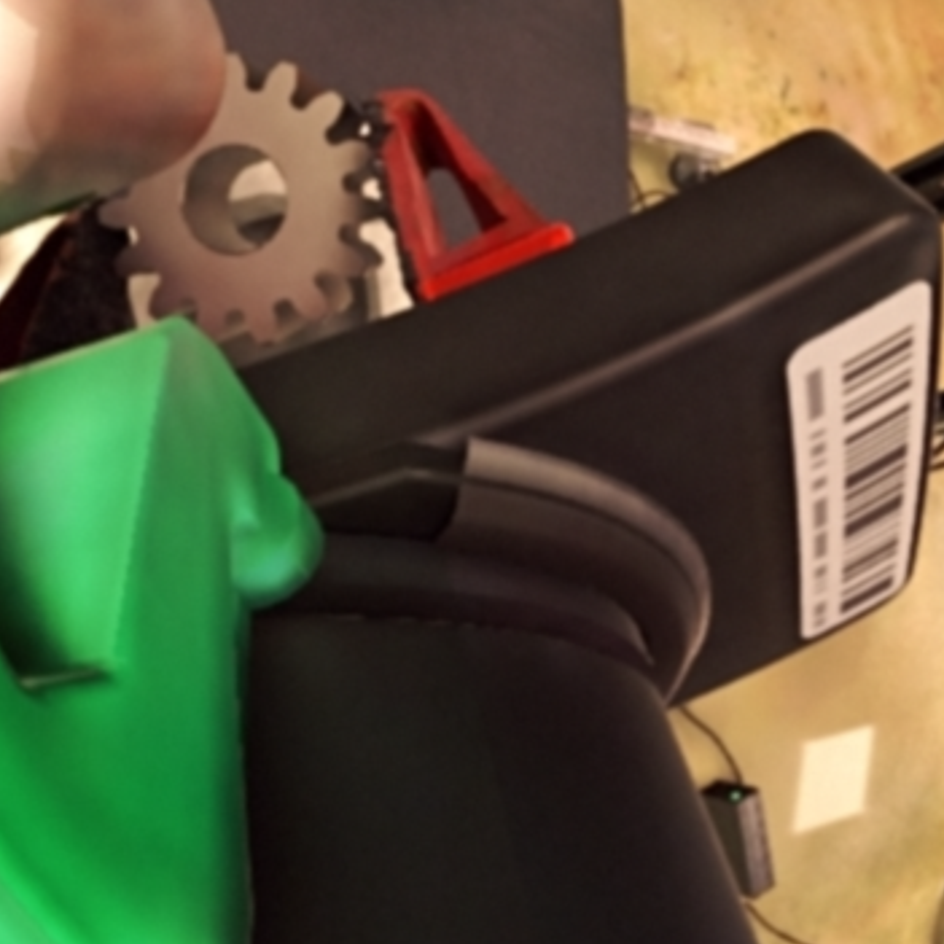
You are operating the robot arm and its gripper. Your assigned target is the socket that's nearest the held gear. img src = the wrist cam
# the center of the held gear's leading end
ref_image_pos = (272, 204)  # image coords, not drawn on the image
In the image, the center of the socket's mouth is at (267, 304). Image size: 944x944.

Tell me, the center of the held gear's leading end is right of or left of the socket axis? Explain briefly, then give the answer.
Leading end at (272, 204), socket at (267, 304)
Gap along the axis ≈ 43.0 mm
Pushed straight in, it lands at (321, 231)
Its miss has a component of 54.1 px right
Scale that way ≈ 4.54 px/mm
Offset = 54.1 / 4.54 = 11.9 mm
Final answer: right
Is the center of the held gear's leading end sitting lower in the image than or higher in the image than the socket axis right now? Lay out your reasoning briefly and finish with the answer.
Leading end at (272, 204), socket at (267, 304)
Gap along the axis ≈ 43.0 mm
Pushed straight in, it lands at (321, 231)
Its miss has a component of 72.6 px up in the image
Scale that way ≈ 4.57 px/mm
Offset = 72.6 / 4.57 = 15.9 mm
Final answer: higher
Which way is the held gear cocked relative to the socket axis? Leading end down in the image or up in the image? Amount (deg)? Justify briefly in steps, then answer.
Leading end at (272, 204)
20 mm back along its center line: (242, 200)
If it were straight, that would be at (239, 185)
The difference has a component of 15.0 px down in the image
At about 6.67 px/mm, that's 15.0 / 6.67 = 2.2 mm
Its tail end leans asin(2.2 / 20) = 6° that way, so its leading end points up in the image
Final answer: up, 6 degrees
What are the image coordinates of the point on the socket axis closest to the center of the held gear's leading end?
(203, 297)
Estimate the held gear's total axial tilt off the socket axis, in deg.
7 degrees
